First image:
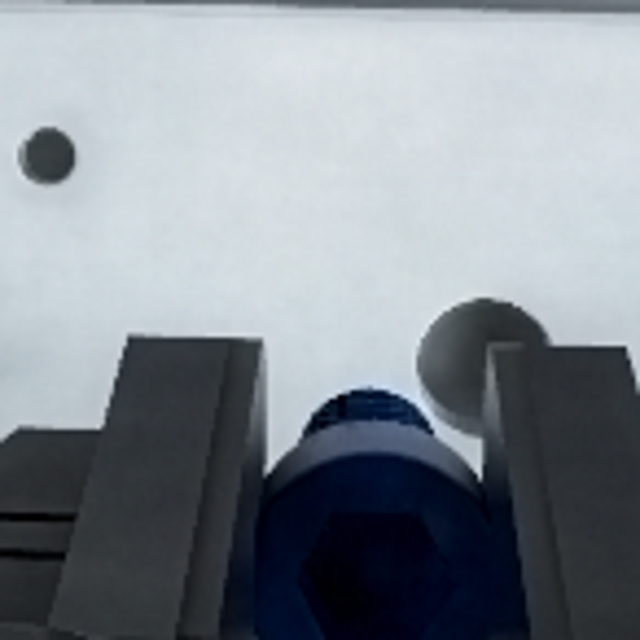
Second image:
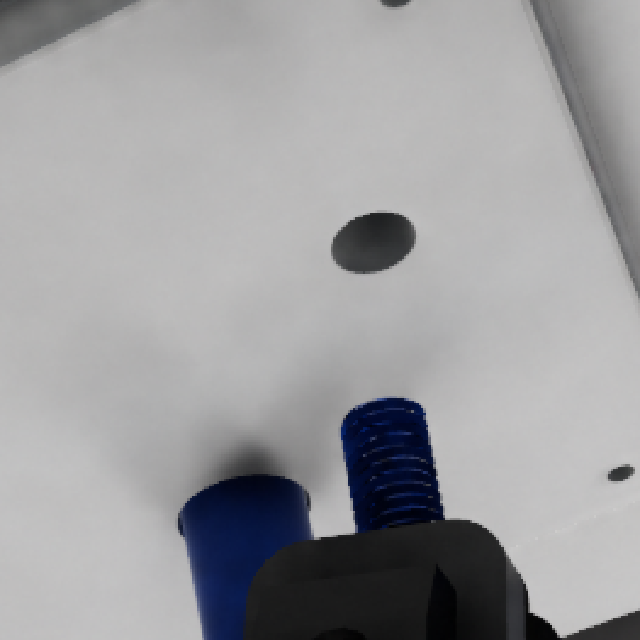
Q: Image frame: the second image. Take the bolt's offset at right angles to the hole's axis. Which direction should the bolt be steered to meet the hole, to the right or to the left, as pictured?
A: It should be steered to the right.
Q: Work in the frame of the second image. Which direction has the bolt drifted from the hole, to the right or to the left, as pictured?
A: It has drifted to the left.
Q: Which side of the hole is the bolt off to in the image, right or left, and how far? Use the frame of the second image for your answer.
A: Left, 4 mm
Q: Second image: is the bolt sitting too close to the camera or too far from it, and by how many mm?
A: too close to the camera, 7 mm
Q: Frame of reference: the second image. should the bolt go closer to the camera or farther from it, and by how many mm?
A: farther from the camera, 7 mm
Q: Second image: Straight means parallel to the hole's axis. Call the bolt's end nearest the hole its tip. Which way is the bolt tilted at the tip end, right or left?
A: Right
